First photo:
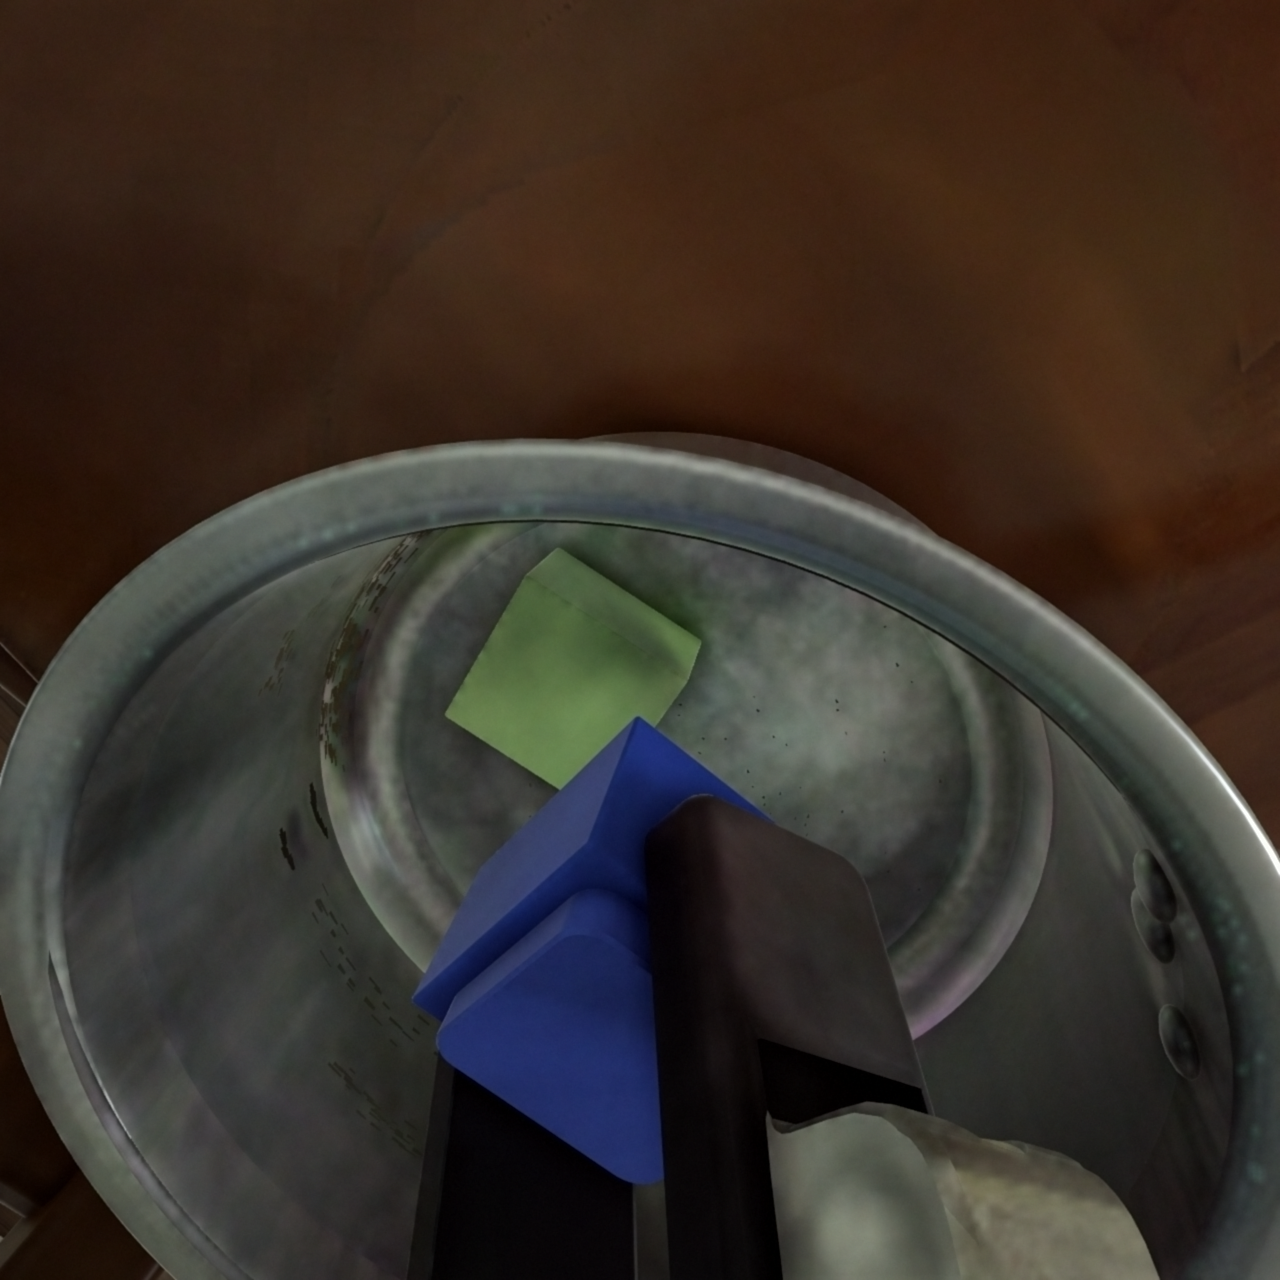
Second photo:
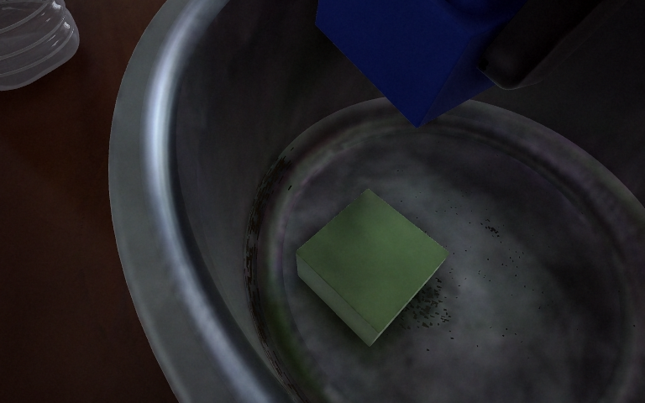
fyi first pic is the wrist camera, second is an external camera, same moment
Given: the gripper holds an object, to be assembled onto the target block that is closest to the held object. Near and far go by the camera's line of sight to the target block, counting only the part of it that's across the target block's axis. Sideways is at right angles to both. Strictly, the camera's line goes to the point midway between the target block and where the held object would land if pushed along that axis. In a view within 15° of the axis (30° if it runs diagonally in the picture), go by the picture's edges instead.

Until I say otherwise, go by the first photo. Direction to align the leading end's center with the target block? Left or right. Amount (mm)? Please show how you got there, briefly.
Leading end at (662, 879), target block at (560, 699)
Gap along the axis ≈ 47.7 mm
Pushed straight on, it lands at (708, 701)
Its miss has a component of 135.1 px right
Scale that way ≈ 5.98 px/mm
Offset = 135.1 / 5.98 = 22.6 mm
Answer: Left, 22.6 mm
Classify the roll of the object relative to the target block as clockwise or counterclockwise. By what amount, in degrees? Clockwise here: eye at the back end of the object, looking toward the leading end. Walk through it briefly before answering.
Across its leading end, its midline runs from (552, 796) to (768, 958)
Matched to the target block, that would run from (542, 807) to (780, 949)
So it's rolled about 8° clockwise
Answer: Clockwise, 8°
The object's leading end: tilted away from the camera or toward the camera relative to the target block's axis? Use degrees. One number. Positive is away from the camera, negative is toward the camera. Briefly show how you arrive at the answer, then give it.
Leading end at (662, 879)
20 mm back along its center line: (621, 1035)
If it were straight, that would be at (628, 1014)
The difference has a component of 23.4 px away from the camera
At about 8.23 px/mm, that's 23.4 / 8.23 = 2.8 mm
Its back end leans asin(2.8 / 20) = 8° that way, so its leading end points toward the camera
Answer: -8
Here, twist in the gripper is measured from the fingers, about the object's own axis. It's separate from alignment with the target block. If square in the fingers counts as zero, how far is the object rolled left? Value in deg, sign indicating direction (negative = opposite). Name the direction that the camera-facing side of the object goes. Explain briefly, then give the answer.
Across its leading end, its midline runs from (552, 796) to (768, 958)
Square in the fingers, that would run from (551, 797) to (769, 957)
So it's rolled about 1° right
Answer: -1
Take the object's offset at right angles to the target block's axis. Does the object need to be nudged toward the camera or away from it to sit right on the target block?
Away from it
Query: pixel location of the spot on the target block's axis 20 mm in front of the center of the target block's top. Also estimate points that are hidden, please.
(524, 755)
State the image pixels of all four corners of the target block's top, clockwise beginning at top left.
(524, 573), (689, 680), (593, 813), (441, 716)
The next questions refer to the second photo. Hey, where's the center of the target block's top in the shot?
(373, 251)
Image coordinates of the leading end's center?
(417, 49)
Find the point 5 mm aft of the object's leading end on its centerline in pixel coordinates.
(427, 28)
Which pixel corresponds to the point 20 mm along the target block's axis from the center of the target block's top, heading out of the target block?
(385, 216)
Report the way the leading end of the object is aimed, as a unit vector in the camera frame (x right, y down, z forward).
[-0.15, 0.47, 0.87]
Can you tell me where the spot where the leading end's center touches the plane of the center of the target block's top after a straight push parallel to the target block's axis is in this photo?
(380, 181)
